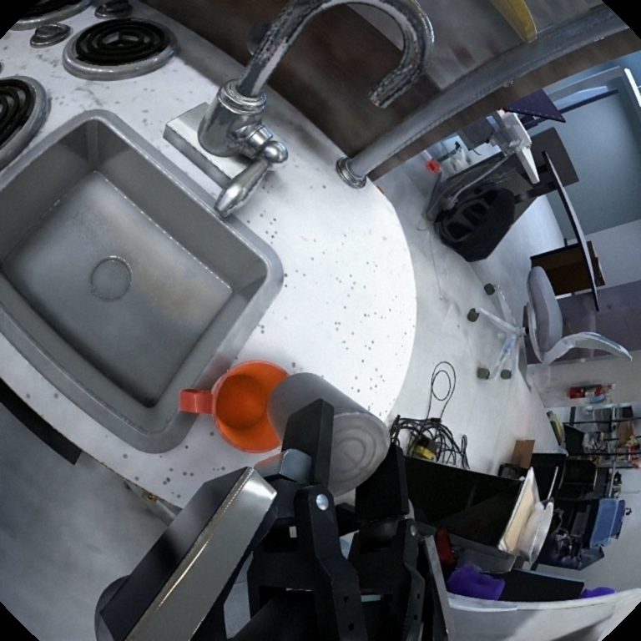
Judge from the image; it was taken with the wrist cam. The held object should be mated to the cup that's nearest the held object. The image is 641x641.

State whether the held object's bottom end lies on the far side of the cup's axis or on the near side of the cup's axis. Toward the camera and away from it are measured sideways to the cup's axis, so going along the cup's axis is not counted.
far side

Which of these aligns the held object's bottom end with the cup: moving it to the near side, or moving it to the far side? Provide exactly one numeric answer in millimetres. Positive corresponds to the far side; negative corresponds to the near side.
-21

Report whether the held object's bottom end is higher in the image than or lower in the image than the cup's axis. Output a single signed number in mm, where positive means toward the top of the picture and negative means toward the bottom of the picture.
+7

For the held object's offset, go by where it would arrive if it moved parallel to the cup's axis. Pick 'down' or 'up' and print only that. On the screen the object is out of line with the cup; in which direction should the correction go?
down

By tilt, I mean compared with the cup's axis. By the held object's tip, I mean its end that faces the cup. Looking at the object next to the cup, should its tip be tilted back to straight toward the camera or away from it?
Its tip should be tilted back toward the camera.

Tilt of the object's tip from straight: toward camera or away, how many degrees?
Away, 6°
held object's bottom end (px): (301, 406)
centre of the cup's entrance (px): (259, 407)
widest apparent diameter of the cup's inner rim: 87 px
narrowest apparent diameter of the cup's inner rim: 81 px
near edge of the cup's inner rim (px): (217, 397)
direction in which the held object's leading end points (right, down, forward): [-0.38, -0.11, 0.92]
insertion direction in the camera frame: [-0.55, 0.16, 0.82]
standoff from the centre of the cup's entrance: 14 mm
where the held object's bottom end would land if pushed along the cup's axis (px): (290, 404)
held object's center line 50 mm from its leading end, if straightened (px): (355, 415)
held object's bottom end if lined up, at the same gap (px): (268, 410)
